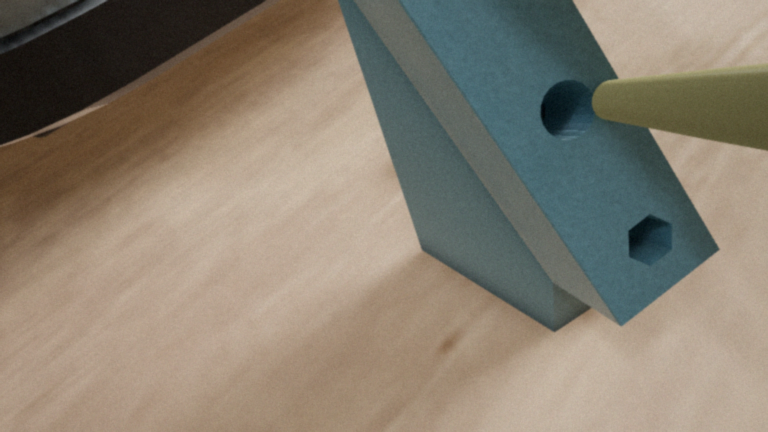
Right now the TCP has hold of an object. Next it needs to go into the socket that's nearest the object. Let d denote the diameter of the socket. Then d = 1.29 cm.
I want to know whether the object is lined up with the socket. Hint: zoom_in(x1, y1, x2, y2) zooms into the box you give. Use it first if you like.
zoom_in(508, 0, 768, 260)
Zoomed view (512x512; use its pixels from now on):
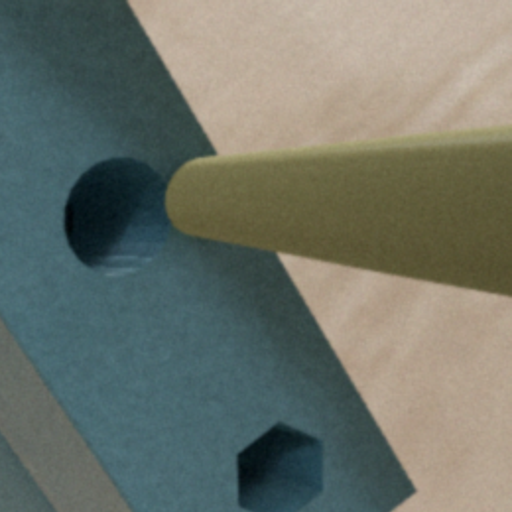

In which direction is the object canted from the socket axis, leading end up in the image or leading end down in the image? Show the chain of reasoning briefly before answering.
Leading end at [200, 196]
30 mm back along its center line: [410, 205]
If it were straight, that would be at [409, 180]
The difference has a component of 25.6 px down in the image
At about 12.29 px/mm, that's 25.6 / 12.29 = 2.1 mm
Its rear end leans asin(2.1 / 30) = 4° that way, so its leading end points up in the image
Answer: Up

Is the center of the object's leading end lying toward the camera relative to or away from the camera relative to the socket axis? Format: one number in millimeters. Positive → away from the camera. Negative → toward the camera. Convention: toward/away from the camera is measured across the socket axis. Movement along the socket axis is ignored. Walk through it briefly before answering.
Leading end at [200, 196], socket at [118, 216]
Gap along the axis ≈ 0.4 mm
Pushed straight in, it lands at [198, 196]
Its miss has a component of 80.0 px away from the camera
Scale that way ≈ 8.32 px/mm
Offset = 80.0 / 8.32 = 9.6 mm
Answer: 9.6

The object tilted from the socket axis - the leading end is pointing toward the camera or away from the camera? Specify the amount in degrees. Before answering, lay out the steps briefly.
If it were straight, the object would be seen about 32° from end-on
It's seen about 33° from end-on
Its rear end leans 33 - 32 = 1° away from the camera, so its leading end points toward the camera
Answer: 1° toward
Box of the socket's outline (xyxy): [64, 157, 171, 274]
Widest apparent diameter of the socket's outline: 119 px
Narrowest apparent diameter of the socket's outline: 106 px
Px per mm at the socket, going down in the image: 9.1
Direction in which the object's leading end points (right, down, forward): [-0.16, -0.25, 0.96]
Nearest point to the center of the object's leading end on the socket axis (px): [120, 216]
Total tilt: 4°
